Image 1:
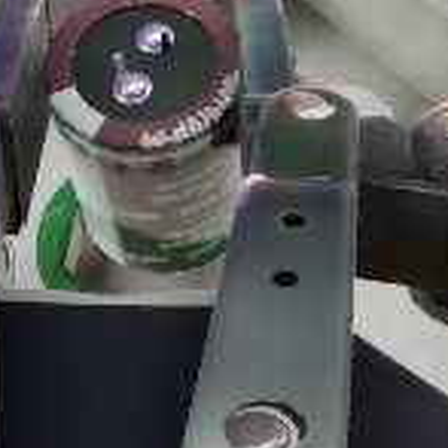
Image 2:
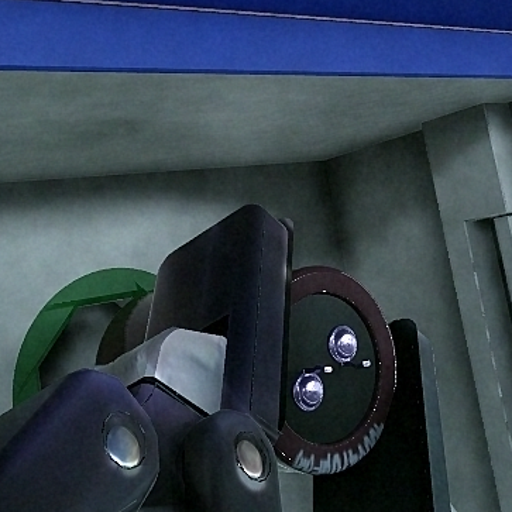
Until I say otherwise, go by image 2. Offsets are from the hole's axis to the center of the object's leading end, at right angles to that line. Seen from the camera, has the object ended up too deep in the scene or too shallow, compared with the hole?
Too deep
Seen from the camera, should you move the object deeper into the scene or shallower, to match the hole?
Shallower
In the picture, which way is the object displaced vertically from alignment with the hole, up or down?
Up
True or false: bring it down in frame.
True
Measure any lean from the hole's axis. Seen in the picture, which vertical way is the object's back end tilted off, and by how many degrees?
Down, 2°
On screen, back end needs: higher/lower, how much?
Higher, 2°
